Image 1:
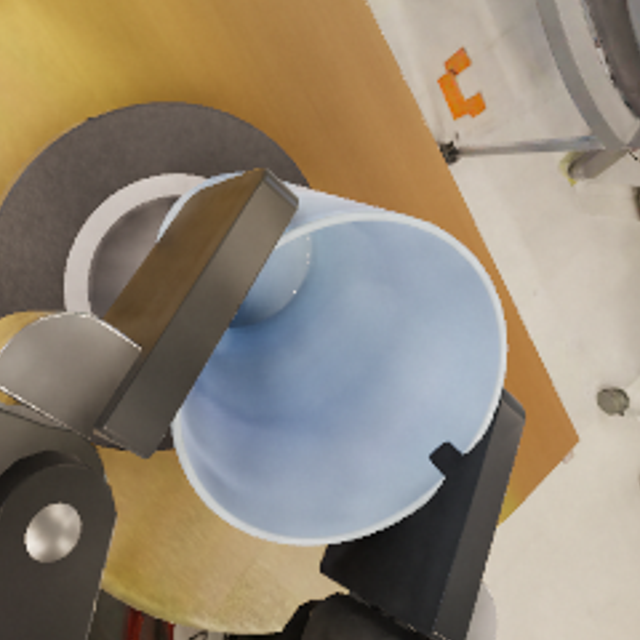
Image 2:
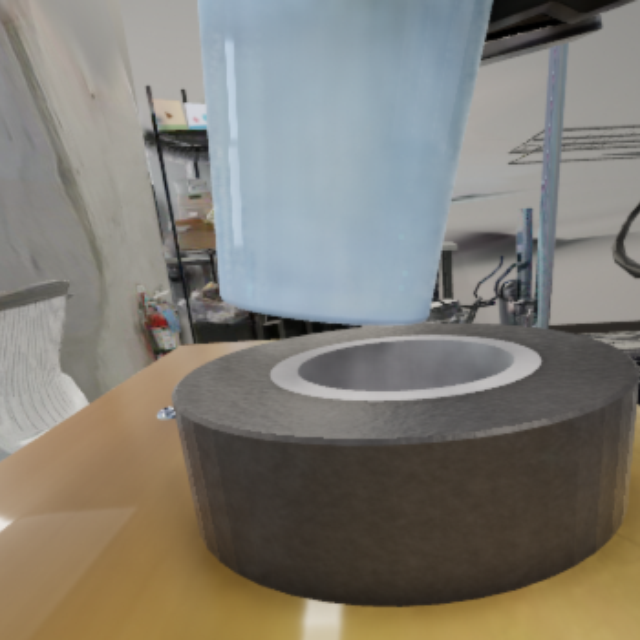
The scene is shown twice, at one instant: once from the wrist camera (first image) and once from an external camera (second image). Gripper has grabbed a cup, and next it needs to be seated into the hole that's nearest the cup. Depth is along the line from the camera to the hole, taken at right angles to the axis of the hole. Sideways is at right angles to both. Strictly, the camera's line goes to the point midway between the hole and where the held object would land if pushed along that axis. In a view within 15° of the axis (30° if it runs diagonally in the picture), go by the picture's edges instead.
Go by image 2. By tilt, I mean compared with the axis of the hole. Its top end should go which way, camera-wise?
Toward the camera.

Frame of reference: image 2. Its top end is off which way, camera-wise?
Away from the camera.

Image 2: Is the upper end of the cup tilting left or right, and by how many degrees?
Right, 9 degrees

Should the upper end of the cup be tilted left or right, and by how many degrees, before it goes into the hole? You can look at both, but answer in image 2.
Left, 9 degrees

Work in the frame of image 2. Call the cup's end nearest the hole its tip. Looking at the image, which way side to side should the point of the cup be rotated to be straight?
Right

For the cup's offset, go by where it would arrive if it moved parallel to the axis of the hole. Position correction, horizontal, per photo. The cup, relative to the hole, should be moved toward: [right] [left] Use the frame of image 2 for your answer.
Right
